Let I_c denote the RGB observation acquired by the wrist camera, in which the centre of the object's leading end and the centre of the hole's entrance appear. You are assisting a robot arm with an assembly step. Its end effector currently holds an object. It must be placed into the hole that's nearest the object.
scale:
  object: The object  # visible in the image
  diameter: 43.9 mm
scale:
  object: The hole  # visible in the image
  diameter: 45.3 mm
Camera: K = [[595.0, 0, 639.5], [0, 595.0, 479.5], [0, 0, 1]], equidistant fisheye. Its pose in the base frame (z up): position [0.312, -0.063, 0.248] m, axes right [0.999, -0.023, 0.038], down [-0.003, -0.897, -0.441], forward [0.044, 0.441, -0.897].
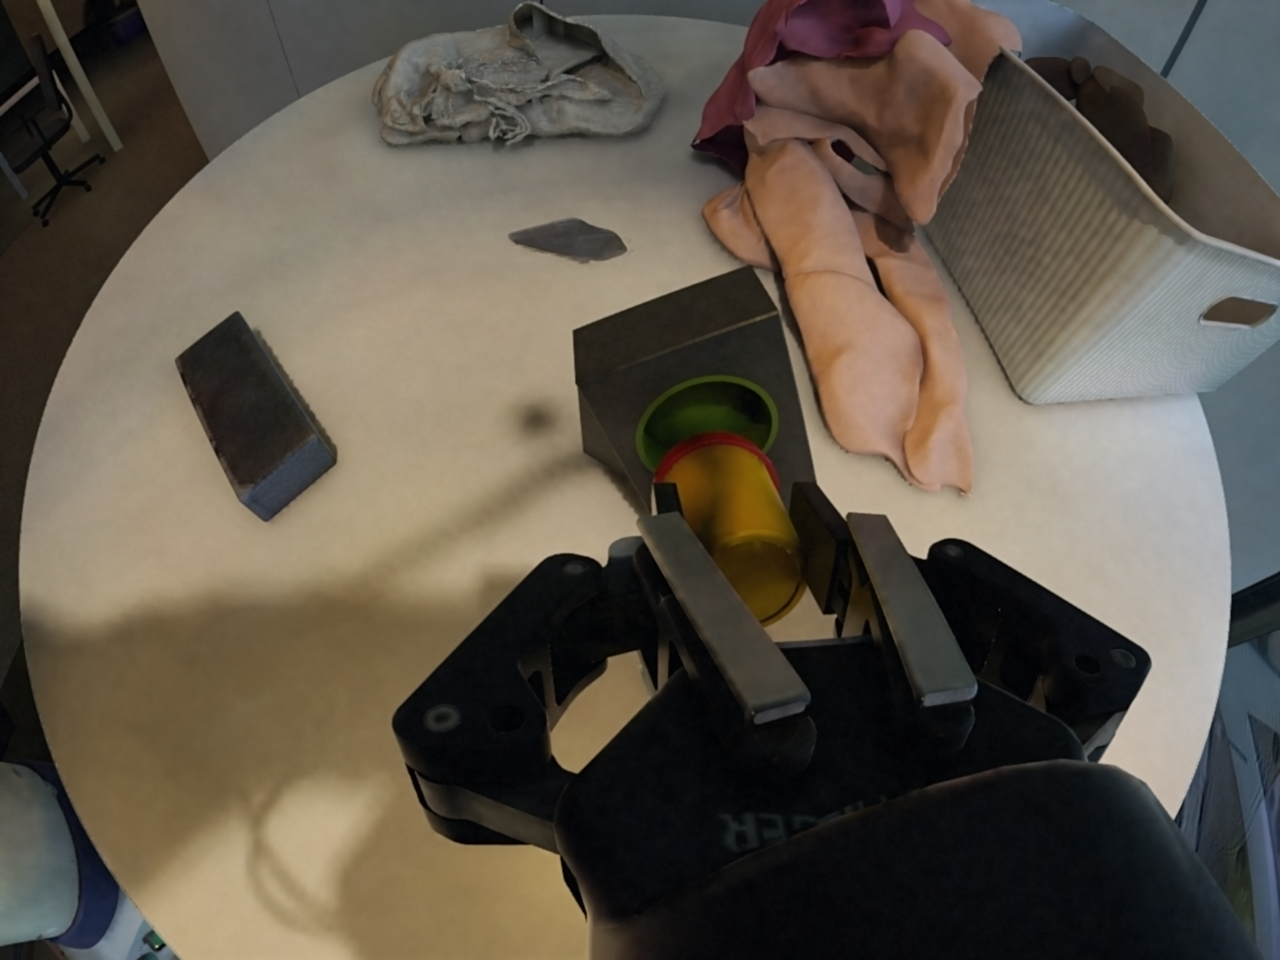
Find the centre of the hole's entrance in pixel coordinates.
[708, 434]
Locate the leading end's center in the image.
[711, 485]
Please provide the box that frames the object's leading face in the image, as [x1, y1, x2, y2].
[651, 430, 769, 535]
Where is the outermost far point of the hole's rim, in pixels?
[720, 477]
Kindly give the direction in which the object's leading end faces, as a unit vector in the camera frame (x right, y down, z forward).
[-0.07, -0.48, 0.88]
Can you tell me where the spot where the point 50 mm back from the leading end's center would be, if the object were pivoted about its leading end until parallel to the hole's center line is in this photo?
[743, 606]
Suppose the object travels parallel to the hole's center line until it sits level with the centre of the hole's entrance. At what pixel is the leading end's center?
[706, 468]
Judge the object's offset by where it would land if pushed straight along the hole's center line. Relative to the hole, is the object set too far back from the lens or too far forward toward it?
Too far back from the lens, 15.9 mm.
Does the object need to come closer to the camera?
Yes.
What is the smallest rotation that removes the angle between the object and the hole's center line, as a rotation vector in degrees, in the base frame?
[17, 2, 2]
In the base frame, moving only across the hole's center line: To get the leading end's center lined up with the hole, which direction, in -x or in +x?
-x
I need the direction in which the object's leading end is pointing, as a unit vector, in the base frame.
[-0.03, 0.81, -0.58]
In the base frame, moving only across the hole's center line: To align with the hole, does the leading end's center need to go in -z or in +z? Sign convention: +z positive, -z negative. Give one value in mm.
15.5
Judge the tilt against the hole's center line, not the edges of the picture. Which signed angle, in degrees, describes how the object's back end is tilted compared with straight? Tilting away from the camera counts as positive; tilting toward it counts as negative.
-17°
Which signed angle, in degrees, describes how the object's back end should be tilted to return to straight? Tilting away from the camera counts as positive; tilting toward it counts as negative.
+17°
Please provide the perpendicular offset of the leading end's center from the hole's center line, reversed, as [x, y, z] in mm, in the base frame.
[-1.3, 4.9, 15.5]
